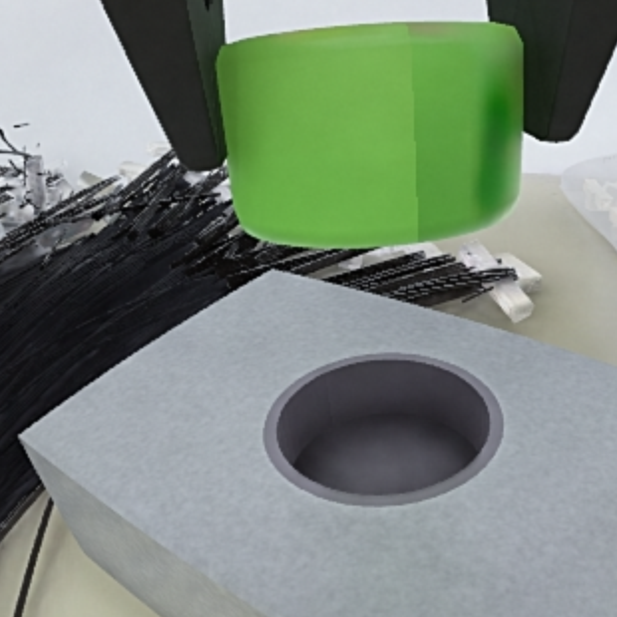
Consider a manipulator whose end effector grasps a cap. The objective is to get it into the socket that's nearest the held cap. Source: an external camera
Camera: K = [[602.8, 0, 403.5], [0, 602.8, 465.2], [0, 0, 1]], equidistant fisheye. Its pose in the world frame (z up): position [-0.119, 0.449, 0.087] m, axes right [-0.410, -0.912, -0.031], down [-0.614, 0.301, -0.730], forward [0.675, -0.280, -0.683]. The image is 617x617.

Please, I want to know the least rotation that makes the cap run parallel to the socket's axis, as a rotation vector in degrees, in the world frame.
[0, -2, 0]
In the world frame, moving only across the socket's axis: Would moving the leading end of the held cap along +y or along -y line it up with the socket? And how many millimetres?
-y, 1 mm
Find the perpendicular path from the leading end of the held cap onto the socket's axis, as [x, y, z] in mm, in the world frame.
[6.0, -1.2, 0.0]
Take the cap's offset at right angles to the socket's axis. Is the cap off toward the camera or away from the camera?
toward the camera
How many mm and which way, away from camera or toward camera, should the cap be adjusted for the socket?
6 mm away from the camera.
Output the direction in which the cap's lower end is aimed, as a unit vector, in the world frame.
[-0.03, 0.00, -1.00]
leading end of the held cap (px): [377, 200]
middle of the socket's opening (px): [382, 417]
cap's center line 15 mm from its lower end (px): [368, 63]
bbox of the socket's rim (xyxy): [276, 359, 489, 495]
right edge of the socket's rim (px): [489, 411]
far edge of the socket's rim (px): [379, 359]
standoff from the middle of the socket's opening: 35 mm
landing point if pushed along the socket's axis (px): [391, 444]
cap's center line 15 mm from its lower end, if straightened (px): [370, 63]
